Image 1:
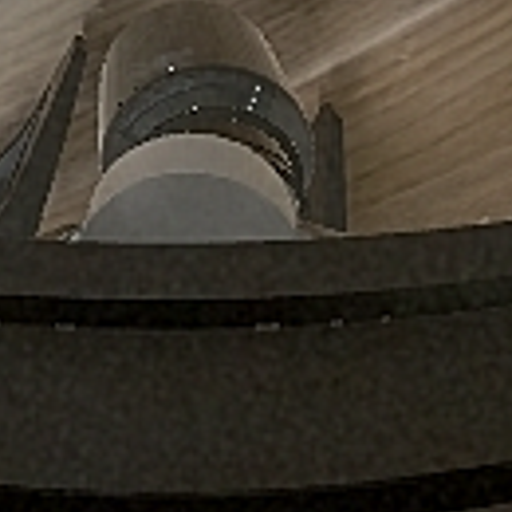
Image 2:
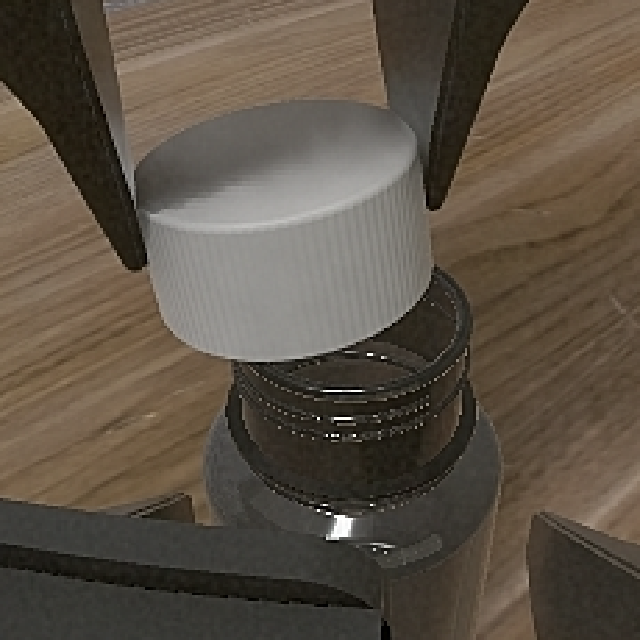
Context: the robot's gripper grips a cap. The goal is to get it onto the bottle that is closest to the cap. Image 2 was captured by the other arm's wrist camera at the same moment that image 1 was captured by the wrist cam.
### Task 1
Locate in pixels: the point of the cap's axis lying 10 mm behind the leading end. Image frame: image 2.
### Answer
(282, 212)

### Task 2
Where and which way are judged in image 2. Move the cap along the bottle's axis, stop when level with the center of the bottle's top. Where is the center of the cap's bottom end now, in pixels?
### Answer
(296, 298)

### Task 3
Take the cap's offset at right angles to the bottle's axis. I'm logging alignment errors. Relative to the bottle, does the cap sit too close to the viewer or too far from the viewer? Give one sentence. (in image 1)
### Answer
It sits too close to the viewer.

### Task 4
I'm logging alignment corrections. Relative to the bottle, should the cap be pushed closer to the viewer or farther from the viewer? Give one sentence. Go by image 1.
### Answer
It should be pushed farther from the viewer.

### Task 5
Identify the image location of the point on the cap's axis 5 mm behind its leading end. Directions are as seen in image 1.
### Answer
(190, 238)

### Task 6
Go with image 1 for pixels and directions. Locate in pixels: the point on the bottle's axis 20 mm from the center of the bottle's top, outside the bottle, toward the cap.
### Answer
(240, 292)

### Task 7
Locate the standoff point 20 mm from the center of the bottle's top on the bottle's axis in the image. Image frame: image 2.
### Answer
(350, 180)

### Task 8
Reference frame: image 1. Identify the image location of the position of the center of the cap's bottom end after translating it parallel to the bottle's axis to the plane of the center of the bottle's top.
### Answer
(189, 216)

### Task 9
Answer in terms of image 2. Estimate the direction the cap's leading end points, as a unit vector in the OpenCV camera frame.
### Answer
[0.10, 0.90, 0.43]

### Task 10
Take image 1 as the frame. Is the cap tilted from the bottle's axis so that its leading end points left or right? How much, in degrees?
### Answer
5 degrees right

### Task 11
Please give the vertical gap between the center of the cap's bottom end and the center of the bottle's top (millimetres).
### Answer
4

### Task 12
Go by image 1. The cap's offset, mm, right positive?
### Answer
-6 mm

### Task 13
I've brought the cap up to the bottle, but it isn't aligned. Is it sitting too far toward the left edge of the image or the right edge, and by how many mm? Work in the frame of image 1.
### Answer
The left edge, 6 mm

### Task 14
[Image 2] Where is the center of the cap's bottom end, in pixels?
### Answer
(294, 277)

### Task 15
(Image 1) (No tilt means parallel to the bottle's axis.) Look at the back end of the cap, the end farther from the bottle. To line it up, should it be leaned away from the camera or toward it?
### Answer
Away

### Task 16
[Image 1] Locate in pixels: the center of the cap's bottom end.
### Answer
(191, 226)

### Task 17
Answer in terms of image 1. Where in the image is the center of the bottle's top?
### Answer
(225, 232)

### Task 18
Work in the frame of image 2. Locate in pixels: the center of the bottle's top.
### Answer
(350, 308)
